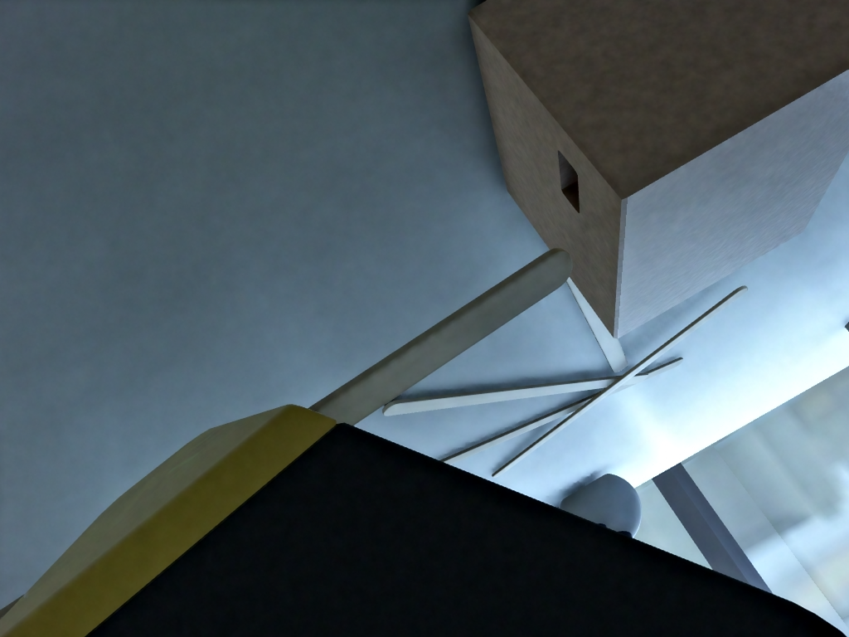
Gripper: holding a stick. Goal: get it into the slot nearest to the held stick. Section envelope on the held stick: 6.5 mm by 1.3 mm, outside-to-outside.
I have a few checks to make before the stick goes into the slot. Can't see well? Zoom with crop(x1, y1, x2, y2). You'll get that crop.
crop(350, 70, 670, 390)
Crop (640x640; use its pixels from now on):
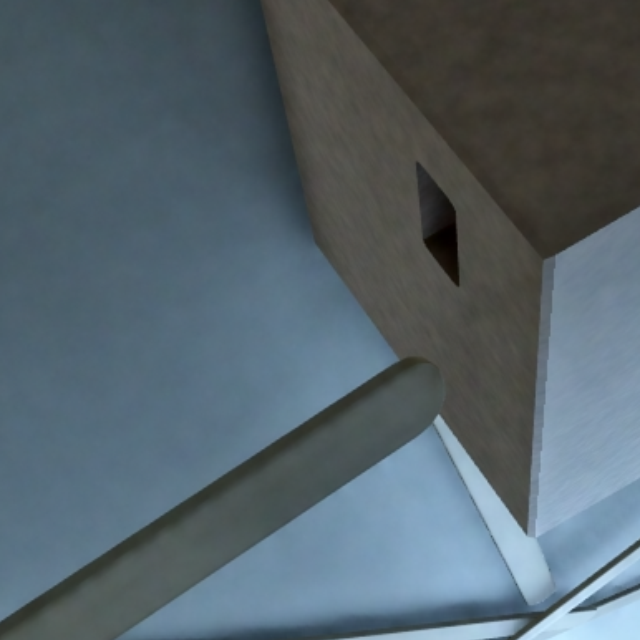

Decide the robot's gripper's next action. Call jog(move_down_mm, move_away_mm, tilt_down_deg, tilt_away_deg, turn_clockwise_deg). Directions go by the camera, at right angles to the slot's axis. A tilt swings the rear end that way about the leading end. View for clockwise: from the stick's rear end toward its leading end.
jog(-9.0, -7.3, -3, 11, 21)
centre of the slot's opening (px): [438, 226]
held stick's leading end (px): [440, 377]
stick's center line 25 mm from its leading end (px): [151, 569]
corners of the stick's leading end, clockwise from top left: [428, 344], [440, 351], [452, 410], [440, 402]
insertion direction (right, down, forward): [0.87, -0.50, -0.02]
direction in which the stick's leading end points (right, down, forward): [0.82, -0.54, 0.18]
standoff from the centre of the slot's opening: 3 mm
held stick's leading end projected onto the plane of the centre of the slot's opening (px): [479, 355]
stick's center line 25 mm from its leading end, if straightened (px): [137, 553]
